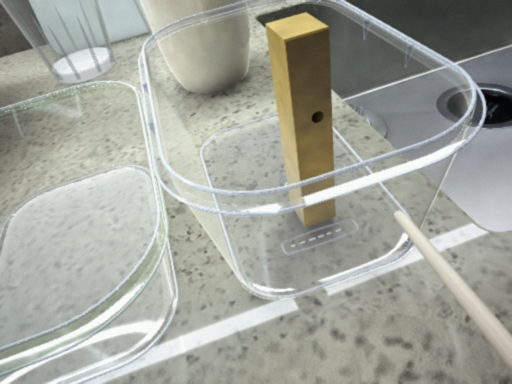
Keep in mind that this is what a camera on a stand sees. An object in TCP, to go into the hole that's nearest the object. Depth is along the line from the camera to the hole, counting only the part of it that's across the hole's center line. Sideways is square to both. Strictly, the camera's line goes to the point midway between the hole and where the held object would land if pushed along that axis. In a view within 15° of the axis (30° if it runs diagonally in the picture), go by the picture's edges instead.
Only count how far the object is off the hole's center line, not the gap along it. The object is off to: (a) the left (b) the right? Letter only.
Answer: a
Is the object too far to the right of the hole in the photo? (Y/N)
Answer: N
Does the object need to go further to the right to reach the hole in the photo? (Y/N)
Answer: Y
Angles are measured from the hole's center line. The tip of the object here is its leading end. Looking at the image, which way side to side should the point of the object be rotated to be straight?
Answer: Left
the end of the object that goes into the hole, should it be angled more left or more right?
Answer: left
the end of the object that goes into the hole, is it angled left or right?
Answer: right
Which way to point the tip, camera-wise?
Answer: Away from the camera.
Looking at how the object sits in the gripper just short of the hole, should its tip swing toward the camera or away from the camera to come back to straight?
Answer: Its tip should swing 2° away from the camera.
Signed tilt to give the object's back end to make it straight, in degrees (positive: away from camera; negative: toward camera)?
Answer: -2°
